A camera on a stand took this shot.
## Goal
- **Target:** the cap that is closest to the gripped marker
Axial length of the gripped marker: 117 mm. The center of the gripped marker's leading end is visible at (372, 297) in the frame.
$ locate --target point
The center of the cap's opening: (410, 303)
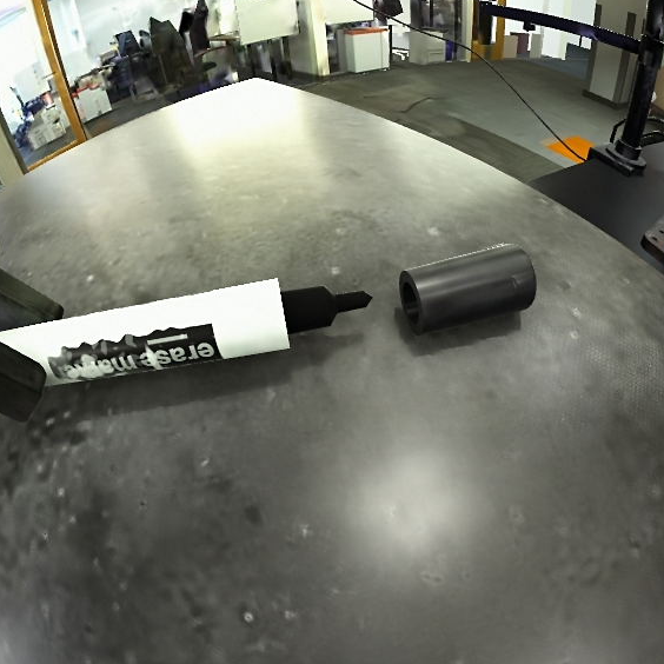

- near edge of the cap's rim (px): (417, 302)
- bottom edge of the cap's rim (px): (415, 324)
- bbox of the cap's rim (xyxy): [403, 281, 418, 324]
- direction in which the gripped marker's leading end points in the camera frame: [0.97, -0.17, 0.15]
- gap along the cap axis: 9 mm
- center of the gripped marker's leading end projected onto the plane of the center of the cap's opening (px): (408, 289)
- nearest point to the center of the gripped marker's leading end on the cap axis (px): (375, 311)
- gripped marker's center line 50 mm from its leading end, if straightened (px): (167, 344)

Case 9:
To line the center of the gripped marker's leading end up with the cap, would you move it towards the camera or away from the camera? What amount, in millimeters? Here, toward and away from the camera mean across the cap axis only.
away, 1 mm

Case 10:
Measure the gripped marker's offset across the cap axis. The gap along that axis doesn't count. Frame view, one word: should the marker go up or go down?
down

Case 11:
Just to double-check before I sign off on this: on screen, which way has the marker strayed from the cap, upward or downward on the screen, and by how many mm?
Upward, 3 mm

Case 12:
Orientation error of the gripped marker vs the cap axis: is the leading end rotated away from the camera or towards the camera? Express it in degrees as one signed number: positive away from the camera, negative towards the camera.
+3

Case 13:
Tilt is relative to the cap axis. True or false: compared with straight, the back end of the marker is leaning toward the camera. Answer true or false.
true

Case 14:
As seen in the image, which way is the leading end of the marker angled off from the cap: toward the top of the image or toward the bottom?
bottom

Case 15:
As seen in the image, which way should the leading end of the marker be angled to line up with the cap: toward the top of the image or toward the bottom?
top
